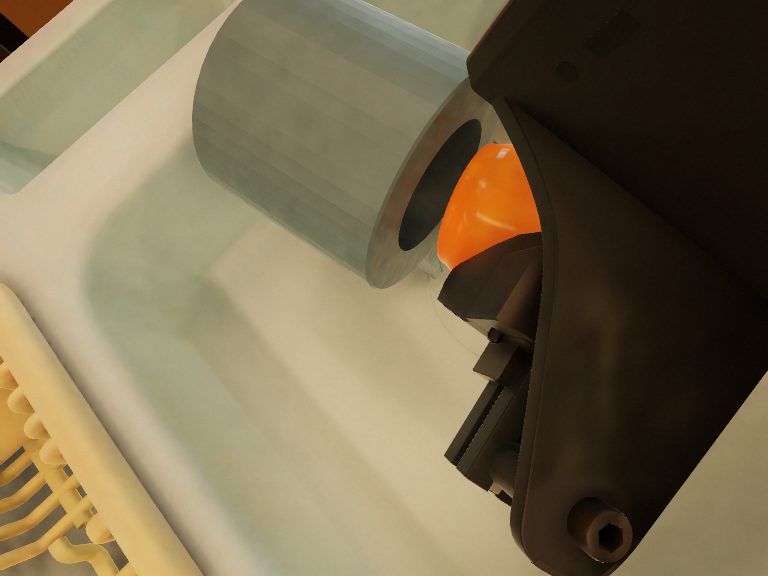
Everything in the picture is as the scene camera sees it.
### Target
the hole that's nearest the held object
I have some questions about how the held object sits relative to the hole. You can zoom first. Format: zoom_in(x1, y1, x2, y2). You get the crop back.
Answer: zoom_in(360, 40, 600, 280)
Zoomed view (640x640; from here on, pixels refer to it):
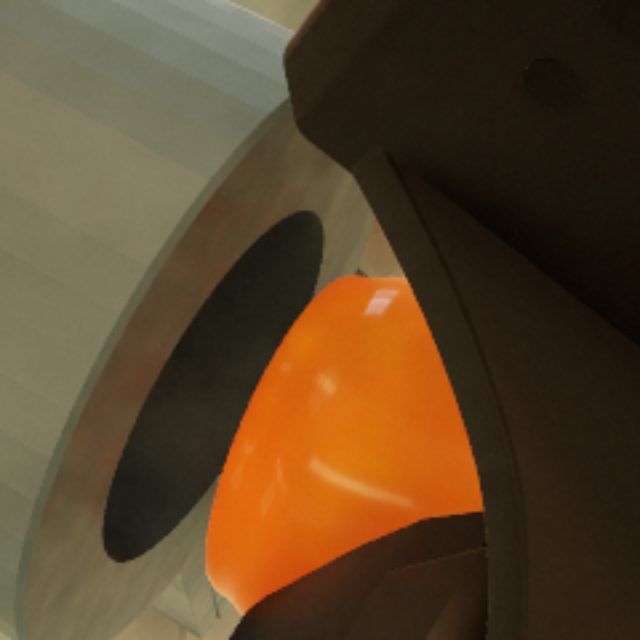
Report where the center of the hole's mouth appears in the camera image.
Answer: [216, 394]
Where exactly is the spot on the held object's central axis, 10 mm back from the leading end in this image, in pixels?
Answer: [377, 475]
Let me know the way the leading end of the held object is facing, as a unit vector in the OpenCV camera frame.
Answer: [-0.84, -0.42, 0.33]
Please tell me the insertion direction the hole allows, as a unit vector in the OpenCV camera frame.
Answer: [-0.80, -0.53, 0.27]
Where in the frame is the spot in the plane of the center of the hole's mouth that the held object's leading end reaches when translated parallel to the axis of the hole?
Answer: [219, 401]
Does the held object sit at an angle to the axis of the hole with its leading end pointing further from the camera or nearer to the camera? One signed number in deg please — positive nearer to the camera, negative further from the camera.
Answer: -2
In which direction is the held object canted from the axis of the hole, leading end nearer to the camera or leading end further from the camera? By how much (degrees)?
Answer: 2 degrees further
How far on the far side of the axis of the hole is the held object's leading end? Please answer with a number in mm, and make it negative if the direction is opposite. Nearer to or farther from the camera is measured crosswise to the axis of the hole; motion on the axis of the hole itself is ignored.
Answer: +1.9
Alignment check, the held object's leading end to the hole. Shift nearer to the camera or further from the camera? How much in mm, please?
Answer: 1.9 mm nearer
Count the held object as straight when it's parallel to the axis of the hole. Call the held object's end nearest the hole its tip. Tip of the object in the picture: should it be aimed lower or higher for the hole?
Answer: higher
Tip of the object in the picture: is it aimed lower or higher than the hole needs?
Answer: lower
